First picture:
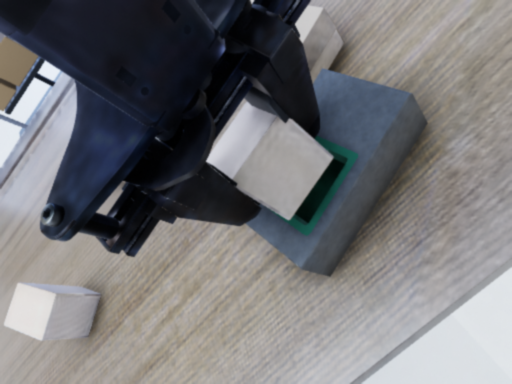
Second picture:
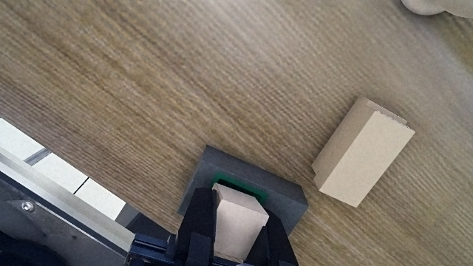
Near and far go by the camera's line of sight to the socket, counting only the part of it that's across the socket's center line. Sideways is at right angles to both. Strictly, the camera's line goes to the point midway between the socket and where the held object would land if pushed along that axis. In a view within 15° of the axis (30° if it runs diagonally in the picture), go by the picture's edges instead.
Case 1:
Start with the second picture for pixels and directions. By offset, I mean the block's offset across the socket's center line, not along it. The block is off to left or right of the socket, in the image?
Left
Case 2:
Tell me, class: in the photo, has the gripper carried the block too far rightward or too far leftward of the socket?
It has carried it too far leftward.
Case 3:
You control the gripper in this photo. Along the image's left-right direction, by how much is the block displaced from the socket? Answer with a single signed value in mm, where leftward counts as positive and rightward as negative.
+2.7 mm
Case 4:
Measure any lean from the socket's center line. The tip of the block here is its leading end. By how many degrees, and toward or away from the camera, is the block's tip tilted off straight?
14 degrees, away from the camera.
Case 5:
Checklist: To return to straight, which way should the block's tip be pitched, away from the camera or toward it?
The tip should be pitched 14° toward the camera.
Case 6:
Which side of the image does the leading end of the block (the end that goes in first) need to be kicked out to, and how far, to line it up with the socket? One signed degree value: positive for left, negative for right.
-12°
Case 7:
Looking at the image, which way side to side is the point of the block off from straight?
Left
